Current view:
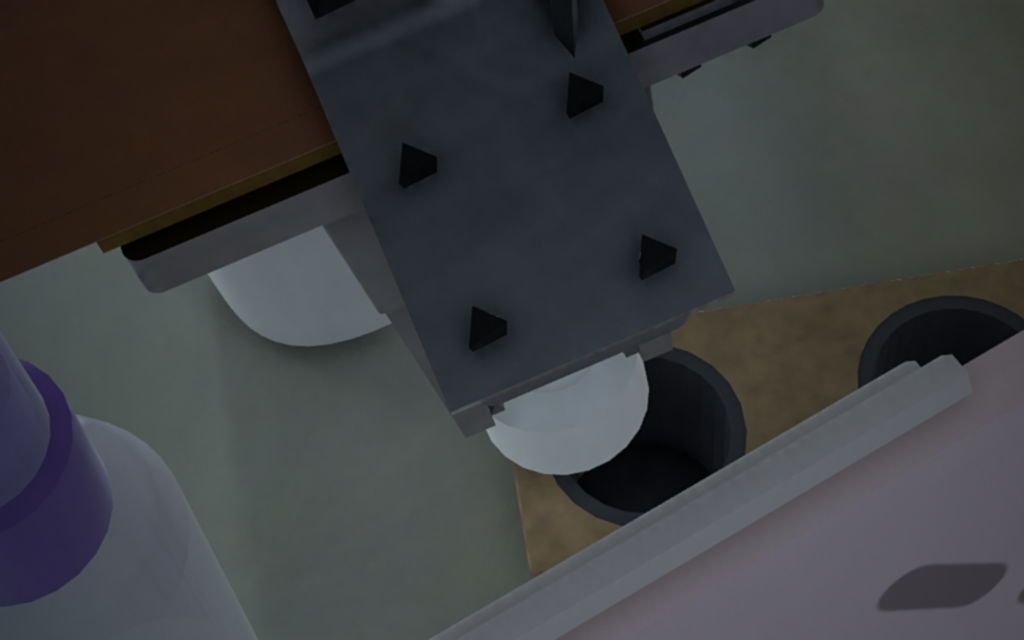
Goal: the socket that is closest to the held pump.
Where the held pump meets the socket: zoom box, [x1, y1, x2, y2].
[230, 30, 840, 640]
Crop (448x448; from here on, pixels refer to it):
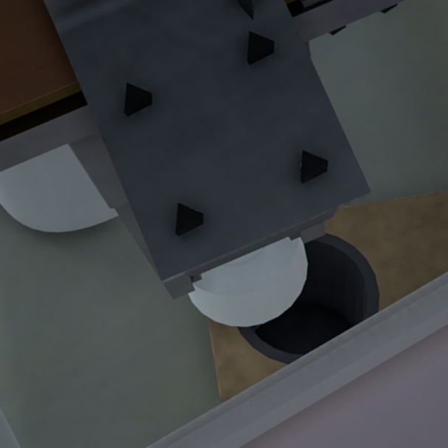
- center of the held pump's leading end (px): [245, 270]
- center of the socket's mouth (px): [304, 296]
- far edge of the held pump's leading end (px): [242, 215]
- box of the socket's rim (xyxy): [241, 239, 367, 354]
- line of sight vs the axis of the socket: 27°
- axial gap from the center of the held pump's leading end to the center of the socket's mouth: 18.3 mm
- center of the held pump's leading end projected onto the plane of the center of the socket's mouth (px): [249, 310]
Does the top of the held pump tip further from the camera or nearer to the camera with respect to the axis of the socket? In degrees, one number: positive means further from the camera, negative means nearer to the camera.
0
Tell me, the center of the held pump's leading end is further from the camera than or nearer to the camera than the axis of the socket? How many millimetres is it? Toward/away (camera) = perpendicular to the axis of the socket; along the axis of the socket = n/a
2.5 mm nearer
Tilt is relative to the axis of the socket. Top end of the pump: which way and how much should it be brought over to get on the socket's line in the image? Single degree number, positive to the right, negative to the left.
5°
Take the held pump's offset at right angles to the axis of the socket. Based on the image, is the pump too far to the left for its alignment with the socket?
Yes
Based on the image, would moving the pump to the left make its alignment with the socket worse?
Yes
